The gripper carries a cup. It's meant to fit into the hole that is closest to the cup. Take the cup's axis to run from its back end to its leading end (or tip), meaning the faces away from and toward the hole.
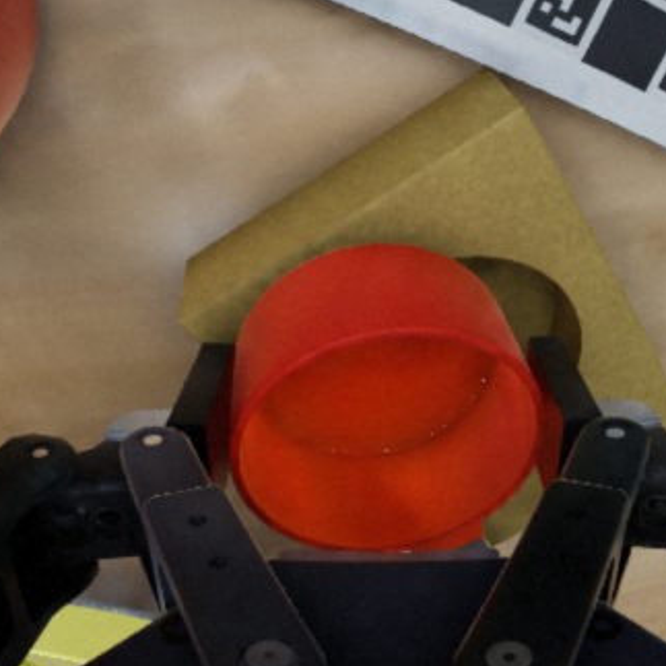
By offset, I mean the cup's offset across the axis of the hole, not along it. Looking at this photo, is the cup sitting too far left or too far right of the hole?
It's sitting too far left.
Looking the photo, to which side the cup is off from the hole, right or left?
Left
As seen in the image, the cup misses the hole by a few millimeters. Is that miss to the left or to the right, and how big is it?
To the left, 18.2 mm
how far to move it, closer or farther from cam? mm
farther, 13.8 mm
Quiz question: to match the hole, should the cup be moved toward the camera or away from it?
Away from it
